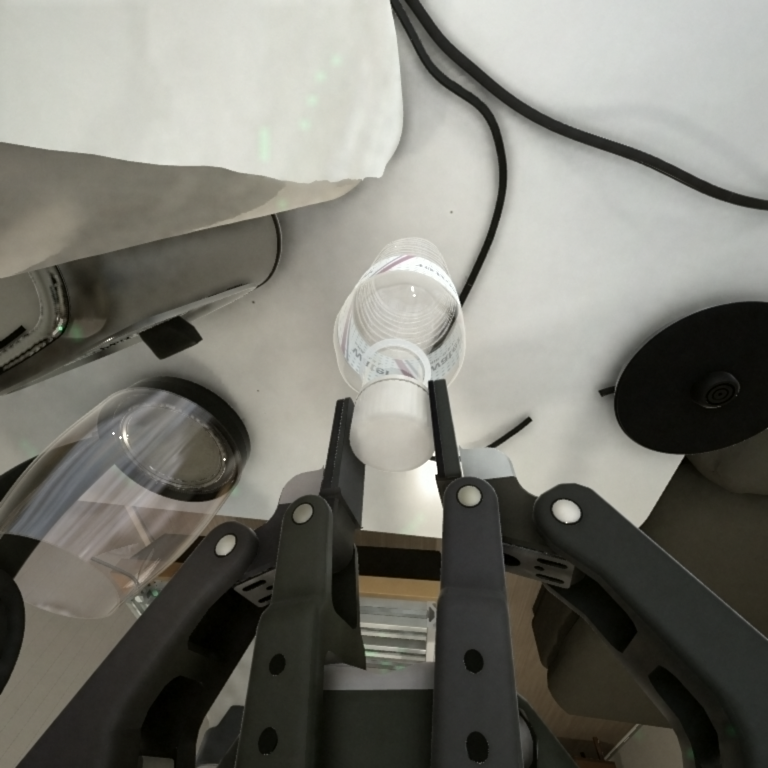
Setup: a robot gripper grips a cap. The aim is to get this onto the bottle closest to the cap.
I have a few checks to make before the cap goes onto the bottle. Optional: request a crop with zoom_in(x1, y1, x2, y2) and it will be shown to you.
zoom_in(310, 340, 440, 470)
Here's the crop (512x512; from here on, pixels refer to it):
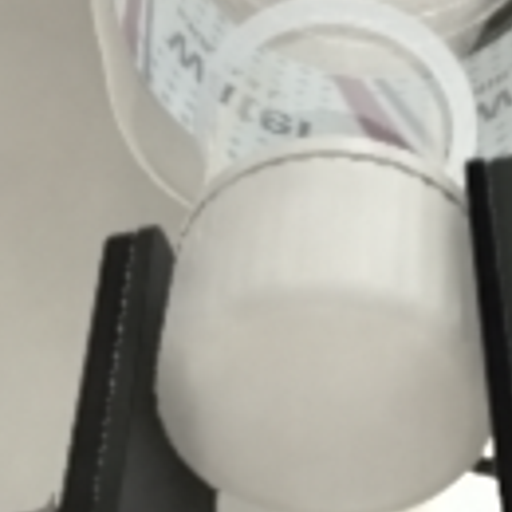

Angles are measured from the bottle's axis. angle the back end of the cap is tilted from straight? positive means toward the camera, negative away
-5.5°
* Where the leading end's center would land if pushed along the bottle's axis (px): (337, 236)
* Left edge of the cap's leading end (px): (179, 247)
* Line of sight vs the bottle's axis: 31.9°
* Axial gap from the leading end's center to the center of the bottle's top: 4.6 mm
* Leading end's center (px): (334, 264)
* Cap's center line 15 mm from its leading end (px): (327, 385)

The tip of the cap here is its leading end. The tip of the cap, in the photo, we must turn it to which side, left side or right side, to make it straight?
right

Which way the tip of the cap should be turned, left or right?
It should be turned to the right.

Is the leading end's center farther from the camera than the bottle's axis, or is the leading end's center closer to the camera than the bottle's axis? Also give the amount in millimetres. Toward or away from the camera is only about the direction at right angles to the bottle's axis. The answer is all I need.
Farther, 1.7 mm

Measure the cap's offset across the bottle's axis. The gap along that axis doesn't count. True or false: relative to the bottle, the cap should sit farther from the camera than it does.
False
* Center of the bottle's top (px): (322, 218)
